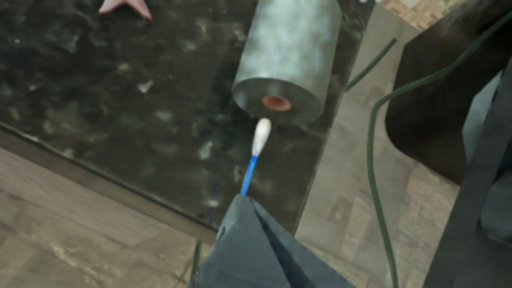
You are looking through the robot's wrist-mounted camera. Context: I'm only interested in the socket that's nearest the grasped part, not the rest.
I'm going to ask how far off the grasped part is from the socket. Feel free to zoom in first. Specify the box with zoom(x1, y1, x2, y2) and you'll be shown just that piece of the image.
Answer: zoom(230, 90, 330, 190)
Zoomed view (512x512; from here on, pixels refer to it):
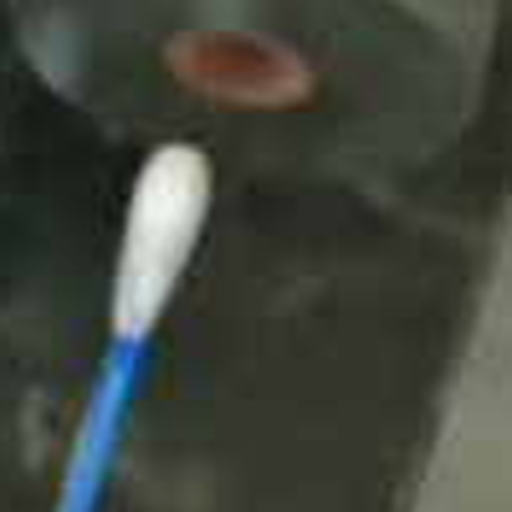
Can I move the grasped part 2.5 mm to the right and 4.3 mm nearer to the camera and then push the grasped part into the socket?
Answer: Not yet. Swing the grasped part's back end 3° to the right and 9° nearer to the camera, pivoting on its leading end. Then make that move, and guide it straight in.
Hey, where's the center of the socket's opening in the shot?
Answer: (238, 69)
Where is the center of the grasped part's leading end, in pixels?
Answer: (186, 148)
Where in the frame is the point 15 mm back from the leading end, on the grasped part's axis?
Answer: (132, 321)
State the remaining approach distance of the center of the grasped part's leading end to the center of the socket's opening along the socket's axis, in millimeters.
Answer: 5.9 mm
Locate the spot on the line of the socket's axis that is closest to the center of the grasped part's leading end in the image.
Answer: (222, 133)
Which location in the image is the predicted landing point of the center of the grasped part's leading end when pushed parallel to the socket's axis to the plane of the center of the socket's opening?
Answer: (202, 85)
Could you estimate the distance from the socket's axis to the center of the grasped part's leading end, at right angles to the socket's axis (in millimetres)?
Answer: 5.0
